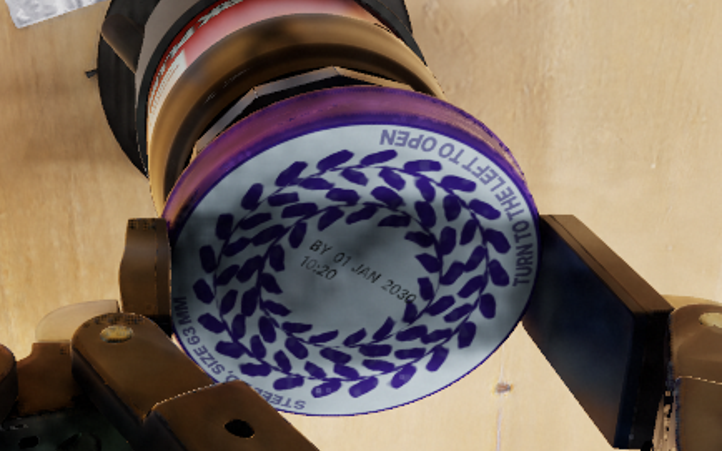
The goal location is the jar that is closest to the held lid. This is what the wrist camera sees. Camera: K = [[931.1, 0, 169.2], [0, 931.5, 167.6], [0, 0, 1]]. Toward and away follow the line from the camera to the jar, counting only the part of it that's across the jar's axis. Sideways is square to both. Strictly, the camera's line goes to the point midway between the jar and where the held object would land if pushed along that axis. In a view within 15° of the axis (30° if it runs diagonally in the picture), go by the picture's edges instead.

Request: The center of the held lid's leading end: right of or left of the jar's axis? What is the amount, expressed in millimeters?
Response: Left, 0.1 mm
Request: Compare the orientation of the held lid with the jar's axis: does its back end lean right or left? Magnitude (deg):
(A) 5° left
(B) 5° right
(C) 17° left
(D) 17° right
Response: A
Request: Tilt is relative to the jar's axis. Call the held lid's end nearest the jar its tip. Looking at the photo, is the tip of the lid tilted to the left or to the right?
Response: To the right.
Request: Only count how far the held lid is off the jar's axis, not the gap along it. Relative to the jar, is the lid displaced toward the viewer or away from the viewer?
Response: Toward the viewer
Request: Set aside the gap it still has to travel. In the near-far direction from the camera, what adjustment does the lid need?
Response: Move it farther from the camera.
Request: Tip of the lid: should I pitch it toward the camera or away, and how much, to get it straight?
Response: Away, 12°
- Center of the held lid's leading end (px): (341, 251)
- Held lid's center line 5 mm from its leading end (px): (346, 268)
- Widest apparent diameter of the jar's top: 308 px
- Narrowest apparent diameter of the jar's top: 277 px
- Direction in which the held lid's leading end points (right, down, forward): [-0.02, -0.53, 0.85]
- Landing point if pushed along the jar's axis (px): (325, 216)
